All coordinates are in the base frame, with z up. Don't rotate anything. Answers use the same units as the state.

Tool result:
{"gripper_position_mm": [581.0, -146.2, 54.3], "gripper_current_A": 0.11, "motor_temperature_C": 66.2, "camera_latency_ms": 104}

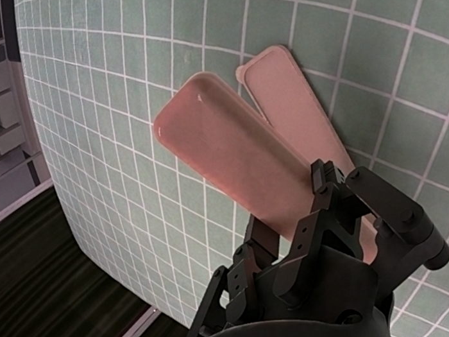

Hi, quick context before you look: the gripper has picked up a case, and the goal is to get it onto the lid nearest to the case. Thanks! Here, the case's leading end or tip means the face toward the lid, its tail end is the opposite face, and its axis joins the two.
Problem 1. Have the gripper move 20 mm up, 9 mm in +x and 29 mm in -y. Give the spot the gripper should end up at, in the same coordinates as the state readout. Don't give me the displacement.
[590.0, -175.2, 74.3]
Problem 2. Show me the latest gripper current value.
0.11 A
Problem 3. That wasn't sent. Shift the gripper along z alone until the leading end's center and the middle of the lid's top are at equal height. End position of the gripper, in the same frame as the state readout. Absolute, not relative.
[581.0, -146.2, 9.5]
